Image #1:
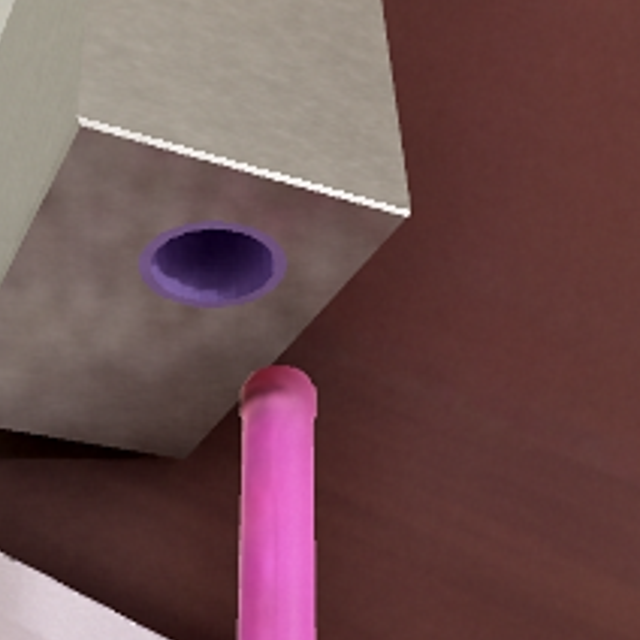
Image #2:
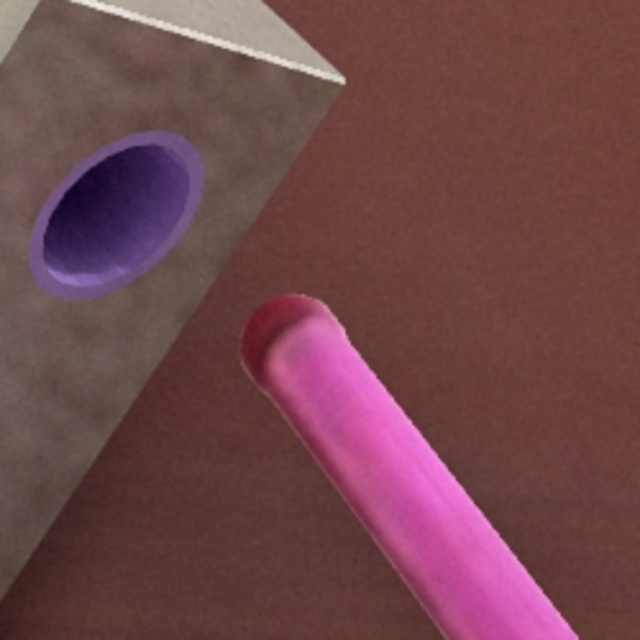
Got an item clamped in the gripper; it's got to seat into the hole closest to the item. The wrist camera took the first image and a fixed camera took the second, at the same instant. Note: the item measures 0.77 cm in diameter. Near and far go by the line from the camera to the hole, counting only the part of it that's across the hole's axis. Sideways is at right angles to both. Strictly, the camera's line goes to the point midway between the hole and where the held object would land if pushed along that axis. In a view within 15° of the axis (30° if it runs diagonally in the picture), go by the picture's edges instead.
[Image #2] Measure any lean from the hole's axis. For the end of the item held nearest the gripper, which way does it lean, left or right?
left
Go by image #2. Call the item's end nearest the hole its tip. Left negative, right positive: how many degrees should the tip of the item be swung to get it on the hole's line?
-5°
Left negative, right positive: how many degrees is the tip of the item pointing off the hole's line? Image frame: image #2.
5°
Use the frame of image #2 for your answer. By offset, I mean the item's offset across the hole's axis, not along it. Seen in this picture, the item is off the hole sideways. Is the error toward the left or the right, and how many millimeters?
Toward the right, 3.3 mm
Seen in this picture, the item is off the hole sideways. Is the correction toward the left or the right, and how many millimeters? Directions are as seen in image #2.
Toward the left, 3.3 mm
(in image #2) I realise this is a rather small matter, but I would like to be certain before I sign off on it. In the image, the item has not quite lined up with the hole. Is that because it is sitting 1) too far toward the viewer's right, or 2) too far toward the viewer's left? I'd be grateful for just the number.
1
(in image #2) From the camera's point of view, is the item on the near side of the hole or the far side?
The far side.
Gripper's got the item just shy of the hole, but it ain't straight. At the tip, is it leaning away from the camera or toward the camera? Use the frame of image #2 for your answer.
Toward
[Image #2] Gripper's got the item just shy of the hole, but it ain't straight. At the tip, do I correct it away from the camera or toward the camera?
Away
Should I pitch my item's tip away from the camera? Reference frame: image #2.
Yes.
